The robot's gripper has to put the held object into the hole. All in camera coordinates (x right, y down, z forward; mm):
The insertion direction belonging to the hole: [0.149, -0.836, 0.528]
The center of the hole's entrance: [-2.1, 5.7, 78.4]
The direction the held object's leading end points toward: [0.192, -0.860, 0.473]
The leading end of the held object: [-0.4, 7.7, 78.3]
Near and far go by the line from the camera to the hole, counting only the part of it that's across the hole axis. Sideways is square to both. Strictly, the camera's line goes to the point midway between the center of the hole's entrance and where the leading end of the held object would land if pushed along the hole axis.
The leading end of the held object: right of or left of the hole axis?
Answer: right
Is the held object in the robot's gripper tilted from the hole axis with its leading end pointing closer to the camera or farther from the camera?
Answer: closer
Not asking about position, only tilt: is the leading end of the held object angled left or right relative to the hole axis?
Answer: right
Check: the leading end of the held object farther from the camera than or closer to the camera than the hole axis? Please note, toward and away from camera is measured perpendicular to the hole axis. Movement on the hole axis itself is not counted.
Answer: farther
